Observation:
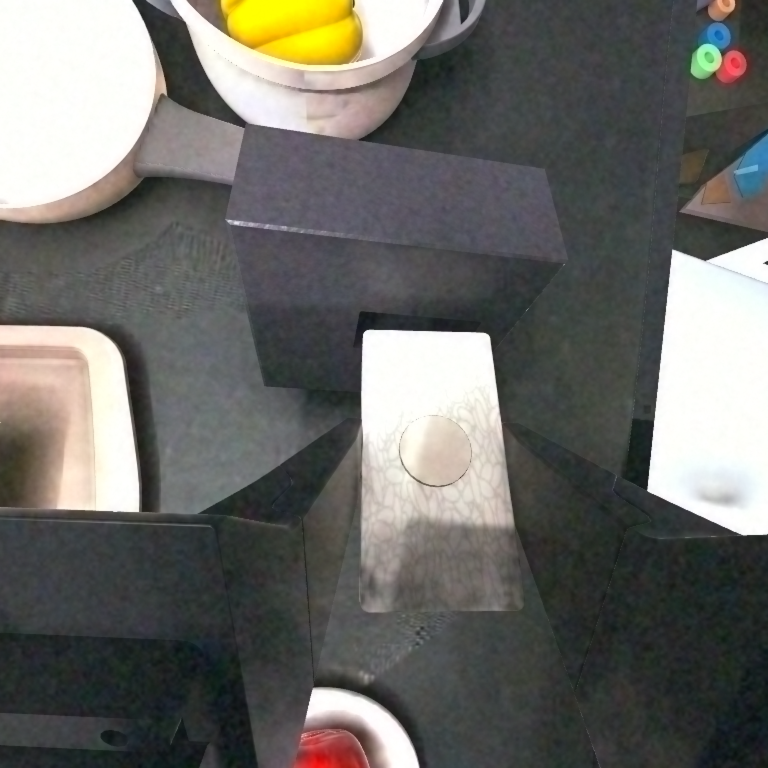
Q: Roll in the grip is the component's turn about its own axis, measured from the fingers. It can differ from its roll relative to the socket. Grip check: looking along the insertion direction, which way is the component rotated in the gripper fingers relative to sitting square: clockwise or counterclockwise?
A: Clockwise
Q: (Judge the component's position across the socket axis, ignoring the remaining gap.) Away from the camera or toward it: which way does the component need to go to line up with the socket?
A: away
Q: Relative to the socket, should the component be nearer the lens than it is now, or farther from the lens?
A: Farther
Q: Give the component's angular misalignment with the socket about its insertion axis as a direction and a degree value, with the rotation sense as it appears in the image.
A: anticlockwise 5.4 deg
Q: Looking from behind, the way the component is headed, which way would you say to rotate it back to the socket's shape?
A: Clockwise.
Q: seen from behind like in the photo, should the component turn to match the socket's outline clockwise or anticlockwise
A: clockwise
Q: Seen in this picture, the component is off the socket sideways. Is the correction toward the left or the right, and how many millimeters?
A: Toward the left, 2.3 mm
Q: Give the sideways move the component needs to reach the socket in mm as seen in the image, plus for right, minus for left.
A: -2.3 mm
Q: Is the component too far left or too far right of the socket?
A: right
